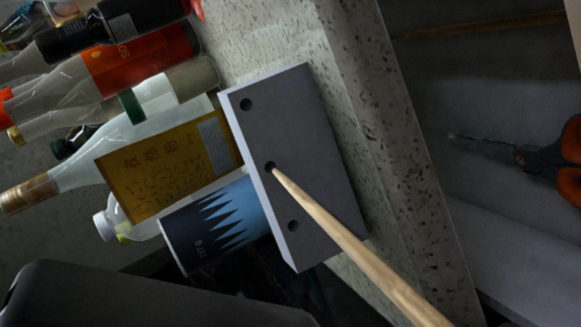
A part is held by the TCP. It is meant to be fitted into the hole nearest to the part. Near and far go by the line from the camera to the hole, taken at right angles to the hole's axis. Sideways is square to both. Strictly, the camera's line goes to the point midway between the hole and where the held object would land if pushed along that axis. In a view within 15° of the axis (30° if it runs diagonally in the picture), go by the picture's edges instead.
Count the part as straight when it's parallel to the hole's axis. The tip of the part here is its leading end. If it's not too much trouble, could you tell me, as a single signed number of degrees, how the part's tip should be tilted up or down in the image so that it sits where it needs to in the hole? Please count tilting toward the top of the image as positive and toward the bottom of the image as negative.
-5°

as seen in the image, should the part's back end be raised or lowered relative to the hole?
it should be raised.

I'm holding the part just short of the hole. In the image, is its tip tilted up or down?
Up

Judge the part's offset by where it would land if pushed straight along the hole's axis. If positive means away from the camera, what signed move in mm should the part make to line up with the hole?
-1.9 mm

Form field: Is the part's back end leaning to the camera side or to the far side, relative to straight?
The back end leans 2° to the camera side.

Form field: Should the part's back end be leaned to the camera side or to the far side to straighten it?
The back end should be leaned 2° to the far side.

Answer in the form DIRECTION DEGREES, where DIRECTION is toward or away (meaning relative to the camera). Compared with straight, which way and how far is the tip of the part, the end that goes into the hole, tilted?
away 2
